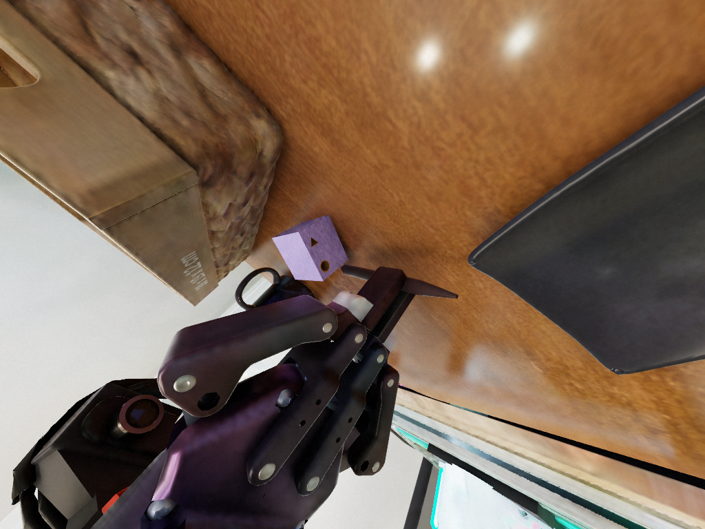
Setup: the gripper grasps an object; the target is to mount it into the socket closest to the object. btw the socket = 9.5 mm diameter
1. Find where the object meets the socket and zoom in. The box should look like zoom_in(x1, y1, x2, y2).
zoom_in(280, 210, 380, 310)
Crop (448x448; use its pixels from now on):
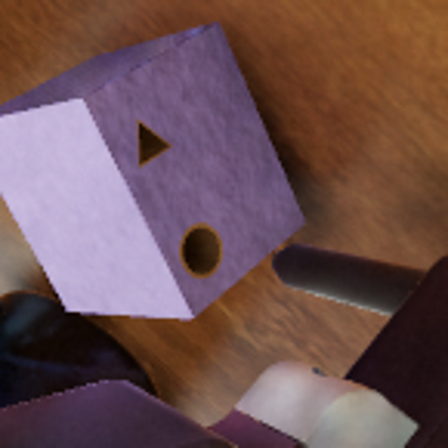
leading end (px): (283, 262)
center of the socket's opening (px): (201, 250)
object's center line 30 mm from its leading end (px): (375, 285)
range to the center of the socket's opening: 18.6 cm
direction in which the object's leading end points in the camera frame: [-0.55, -0.11, 0.83]
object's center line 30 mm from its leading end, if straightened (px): (404, 262)
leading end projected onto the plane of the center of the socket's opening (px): (226, 262)

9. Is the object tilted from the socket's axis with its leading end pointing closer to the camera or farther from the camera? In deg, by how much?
farther, 12.9 degrees

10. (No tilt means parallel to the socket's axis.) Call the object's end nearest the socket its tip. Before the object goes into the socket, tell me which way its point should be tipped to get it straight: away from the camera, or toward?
Toward

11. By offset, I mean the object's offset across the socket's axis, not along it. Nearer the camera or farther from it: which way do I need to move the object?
Nearer the camera.

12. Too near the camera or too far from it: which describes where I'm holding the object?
Too far from it.
